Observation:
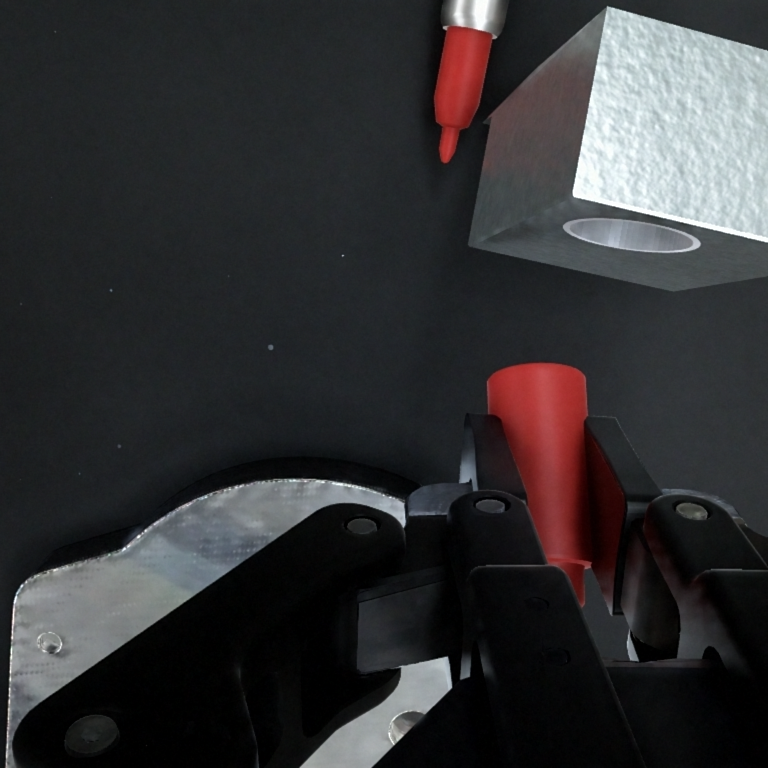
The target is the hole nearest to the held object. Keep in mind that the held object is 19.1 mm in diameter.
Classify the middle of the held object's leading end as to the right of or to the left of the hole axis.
Left
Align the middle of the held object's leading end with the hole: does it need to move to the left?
No
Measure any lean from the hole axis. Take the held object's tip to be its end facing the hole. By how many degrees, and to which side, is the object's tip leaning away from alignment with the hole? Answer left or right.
13 degrees, left
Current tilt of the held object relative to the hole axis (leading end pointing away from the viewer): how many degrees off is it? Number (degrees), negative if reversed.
17
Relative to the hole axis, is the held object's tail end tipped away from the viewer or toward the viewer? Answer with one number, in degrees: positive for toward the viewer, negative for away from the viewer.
17
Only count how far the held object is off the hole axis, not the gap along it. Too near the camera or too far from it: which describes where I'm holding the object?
Too far from it.
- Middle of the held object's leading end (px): [535, 379]
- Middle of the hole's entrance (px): [630, 236]
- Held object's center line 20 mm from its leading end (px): [540, 478]
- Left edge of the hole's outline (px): [569, 227]
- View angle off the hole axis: 78 degrees
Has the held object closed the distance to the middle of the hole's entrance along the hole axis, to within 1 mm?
No
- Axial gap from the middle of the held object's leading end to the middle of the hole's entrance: 30 mm
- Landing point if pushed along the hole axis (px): [563, 230]
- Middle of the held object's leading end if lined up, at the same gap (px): [601, 390]
